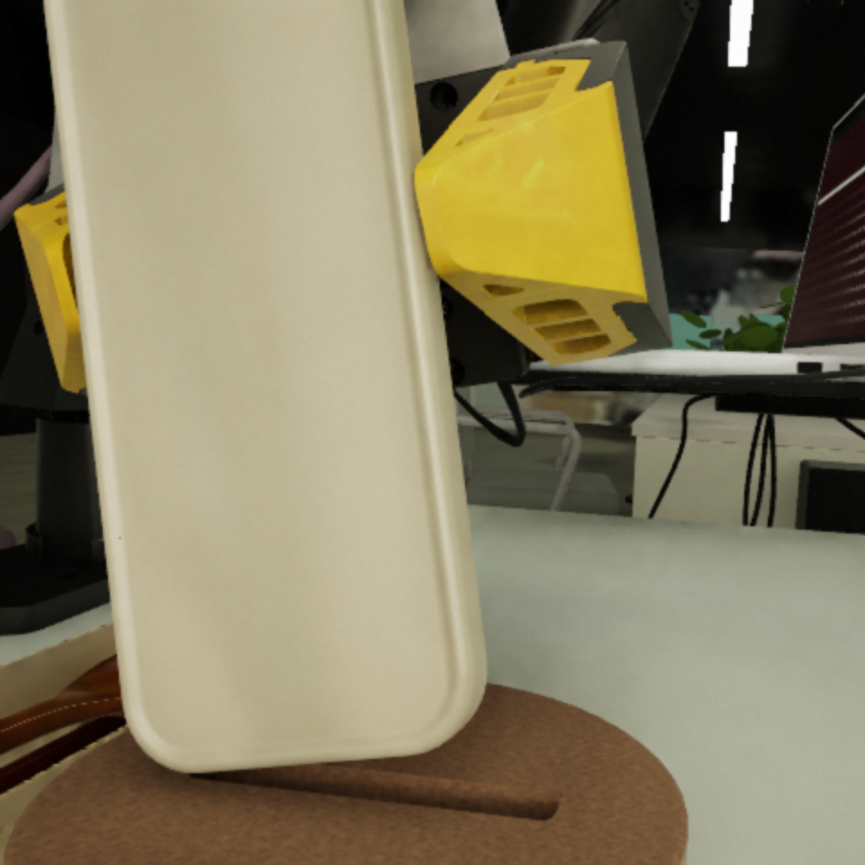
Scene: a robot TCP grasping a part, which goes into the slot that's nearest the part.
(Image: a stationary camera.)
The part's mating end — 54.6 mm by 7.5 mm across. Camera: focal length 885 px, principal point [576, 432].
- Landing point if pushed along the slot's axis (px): [308, 794]
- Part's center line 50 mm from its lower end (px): [268, 421]
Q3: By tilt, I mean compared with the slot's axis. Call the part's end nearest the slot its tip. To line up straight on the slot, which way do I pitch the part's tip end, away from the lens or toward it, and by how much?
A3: Away from the lens, 9°
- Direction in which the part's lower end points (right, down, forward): [0.13, 0.99, -0.04]
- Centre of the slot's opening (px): [374, 784]
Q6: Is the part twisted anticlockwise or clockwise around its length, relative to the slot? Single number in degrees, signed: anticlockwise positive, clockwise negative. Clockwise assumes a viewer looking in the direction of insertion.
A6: -3
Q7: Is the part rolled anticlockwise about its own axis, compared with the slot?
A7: No
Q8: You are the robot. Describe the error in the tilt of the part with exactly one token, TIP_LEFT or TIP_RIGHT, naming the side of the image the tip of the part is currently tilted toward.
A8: TIP_RIGHT
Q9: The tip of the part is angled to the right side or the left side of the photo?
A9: It is angled to the right side.
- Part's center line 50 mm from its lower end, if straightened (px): [321, 419]
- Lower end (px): [309, 762]
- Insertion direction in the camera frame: [-0.06, 1.00, 0.08]
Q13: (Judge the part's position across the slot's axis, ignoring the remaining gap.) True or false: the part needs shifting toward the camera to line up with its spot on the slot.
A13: False
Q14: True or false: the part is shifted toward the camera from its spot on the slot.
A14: True
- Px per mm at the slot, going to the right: 6.8
